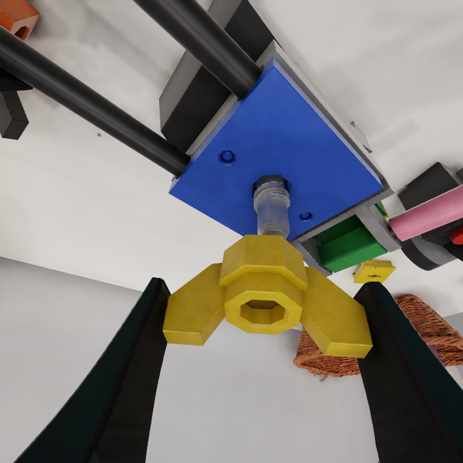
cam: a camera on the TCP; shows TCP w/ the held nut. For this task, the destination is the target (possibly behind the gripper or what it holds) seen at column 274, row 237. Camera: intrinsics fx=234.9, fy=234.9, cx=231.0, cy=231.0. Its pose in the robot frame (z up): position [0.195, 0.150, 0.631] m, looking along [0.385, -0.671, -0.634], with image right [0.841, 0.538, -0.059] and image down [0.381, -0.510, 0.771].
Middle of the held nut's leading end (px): (261, 262)
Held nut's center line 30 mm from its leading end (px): (262, 322)
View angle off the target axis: 52.2°
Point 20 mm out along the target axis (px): (276, 273)
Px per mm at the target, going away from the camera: 1.2
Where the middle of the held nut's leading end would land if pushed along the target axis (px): (261, 238)

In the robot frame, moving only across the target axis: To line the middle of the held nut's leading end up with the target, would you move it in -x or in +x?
+x

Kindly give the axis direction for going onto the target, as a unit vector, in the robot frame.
[0.00, 0.00, -1.00]

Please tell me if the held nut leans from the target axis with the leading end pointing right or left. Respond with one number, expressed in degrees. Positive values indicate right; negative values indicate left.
+0.4

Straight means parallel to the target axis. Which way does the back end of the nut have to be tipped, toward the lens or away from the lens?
Away from the lens

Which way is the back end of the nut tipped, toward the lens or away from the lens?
Toward the lens

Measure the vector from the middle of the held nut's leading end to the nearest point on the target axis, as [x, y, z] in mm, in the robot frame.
[4.9, 4.1, 0.0]

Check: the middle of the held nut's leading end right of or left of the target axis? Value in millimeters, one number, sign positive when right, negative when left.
-6

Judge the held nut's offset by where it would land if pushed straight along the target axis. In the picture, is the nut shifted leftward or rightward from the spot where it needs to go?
It's shifted leftward.

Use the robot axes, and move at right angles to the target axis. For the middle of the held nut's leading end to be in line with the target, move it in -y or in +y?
+y
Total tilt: 11.7°
